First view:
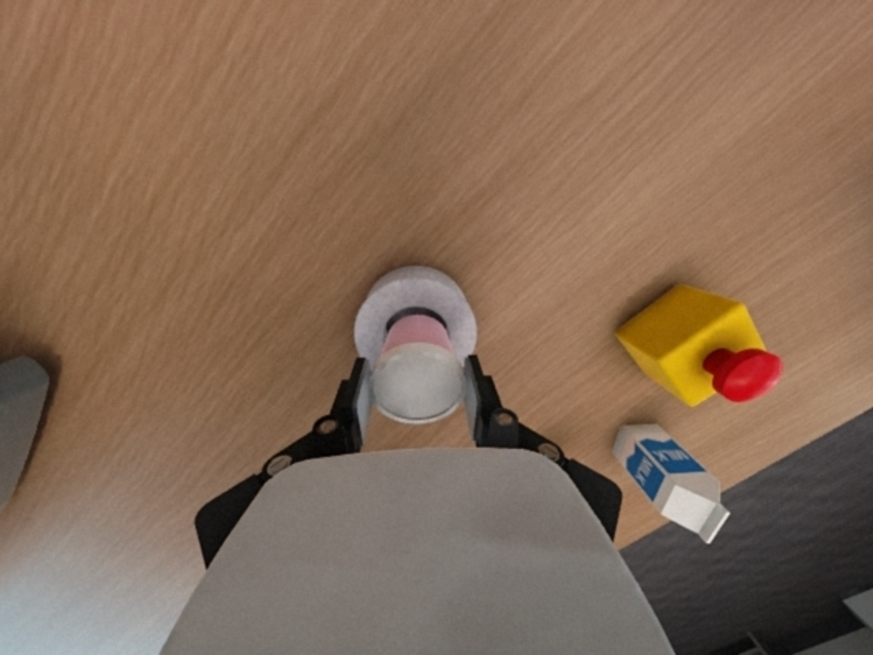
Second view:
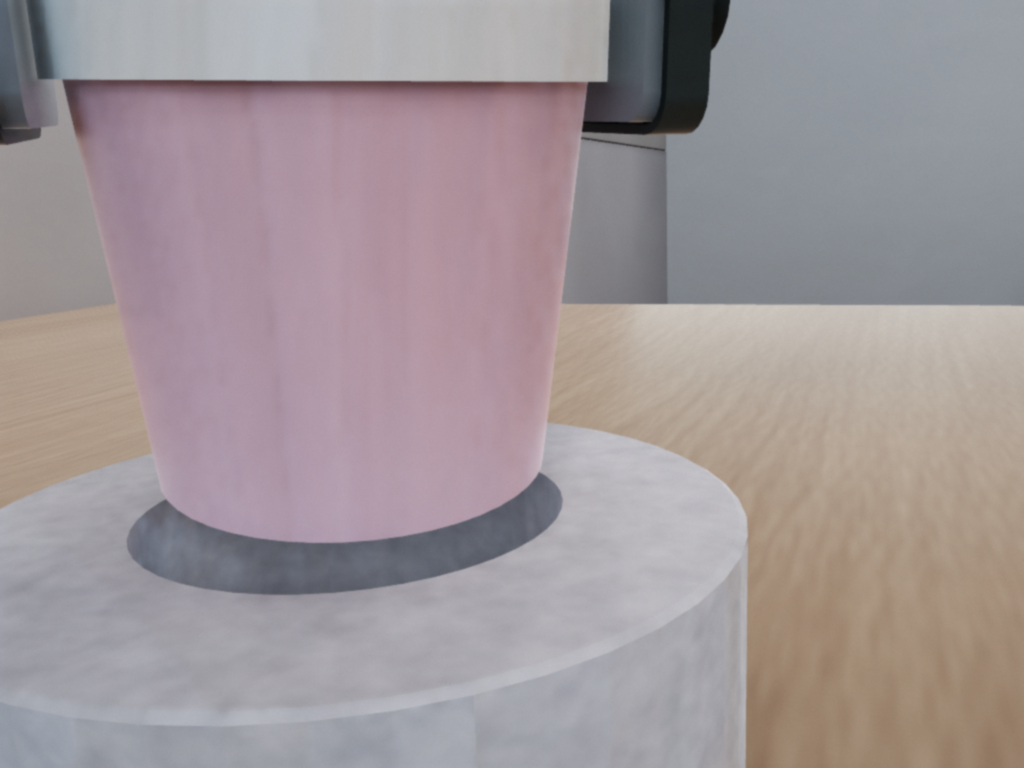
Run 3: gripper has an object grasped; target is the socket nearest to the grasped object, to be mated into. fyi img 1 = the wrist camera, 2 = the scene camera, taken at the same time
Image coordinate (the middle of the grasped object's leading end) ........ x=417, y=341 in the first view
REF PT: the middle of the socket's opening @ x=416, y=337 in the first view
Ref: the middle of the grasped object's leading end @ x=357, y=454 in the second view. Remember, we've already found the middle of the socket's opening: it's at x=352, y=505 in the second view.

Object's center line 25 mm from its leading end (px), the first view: x=417, y=363
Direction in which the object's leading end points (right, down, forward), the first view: [-0.06, -0.52, 0.85]
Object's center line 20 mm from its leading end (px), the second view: x=348, y=288
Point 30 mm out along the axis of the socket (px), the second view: x=332, y=252
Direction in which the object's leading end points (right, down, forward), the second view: [0.00, 0.95, 0.31]
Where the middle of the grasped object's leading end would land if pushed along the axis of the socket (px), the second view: x=360, y=504
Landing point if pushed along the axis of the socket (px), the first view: x=417, y=337

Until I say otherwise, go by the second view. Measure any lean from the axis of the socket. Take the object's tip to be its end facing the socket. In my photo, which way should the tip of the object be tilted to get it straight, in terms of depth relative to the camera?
Toward the camera

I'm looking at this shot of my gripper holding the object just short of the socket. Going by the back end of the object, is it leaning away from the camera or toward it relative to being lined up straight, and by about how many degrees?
Toward the camera, 7°

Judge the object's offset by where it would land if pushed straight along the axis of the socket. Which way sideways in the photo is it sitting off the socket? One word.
right

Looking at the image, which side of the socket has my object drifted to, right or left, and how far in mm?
Right, 1.0 mm

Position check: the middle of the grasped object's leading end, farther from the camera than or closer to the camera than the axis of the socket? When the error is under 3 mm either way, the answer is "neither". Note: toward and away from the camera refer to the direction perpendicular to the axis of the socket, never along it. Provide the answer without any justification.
neither
